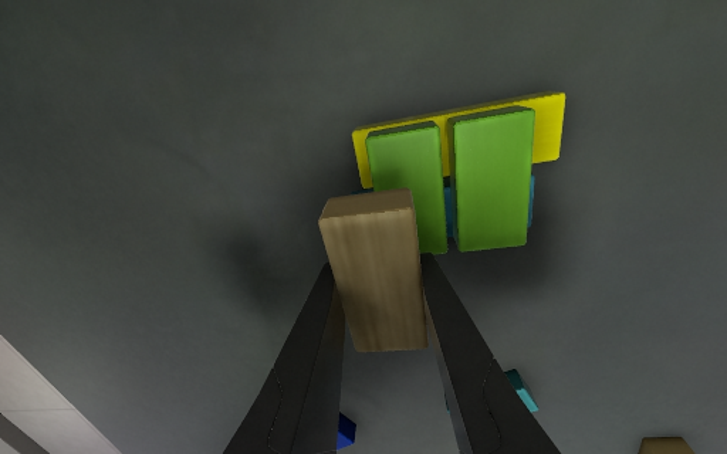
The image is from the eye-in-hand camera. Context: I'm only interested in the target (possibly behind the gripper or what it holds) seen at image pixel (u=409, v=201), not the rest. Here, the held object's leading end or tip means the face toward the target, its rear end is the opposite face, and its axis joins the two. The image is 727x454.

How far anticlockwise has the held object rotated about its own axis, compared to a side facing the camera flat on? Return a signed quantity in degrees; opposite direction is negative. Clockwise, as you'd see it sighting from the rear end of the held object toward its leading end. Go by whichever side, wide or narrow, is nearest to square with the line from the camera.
10.4

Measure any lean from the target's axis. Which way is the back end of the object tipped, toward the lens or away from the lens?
Away from the lens

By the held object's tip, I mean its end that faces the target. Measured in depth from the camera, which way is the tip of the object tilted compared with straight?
Toward the camera

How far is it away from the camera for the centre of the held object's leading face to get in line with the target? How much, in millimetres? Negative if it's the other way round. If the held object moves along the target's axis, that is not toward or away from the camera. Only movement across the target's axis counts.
-13

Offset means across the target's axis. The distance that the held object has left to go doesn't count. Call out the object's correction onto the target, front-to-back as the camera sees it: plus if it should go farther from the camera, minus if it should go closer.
-13 mm

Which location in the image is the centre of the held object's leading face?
(381, 263)

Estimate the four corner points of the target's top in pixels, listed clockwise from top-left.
(363, 137), (440, 124), (449, 254), (385, 261)

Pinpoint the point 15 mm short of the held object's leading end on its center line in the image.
(380, 292)

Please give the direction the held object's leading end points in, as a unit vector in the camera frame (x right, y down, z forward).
[0.08, -0.50, 0.86]

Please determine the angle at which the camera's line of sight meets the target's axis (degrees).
22.3 degrees

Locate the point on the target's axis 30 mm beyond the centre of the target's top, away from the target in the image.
(414, 237)

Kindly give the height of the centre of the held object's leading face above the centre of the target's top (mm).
25 mm

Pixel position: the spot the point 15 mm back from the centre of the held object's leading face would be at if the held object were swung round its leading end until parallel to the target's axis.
(379, 290)

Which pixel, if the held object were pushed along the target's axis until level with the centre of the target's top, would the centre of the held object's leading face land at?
(383, 230)
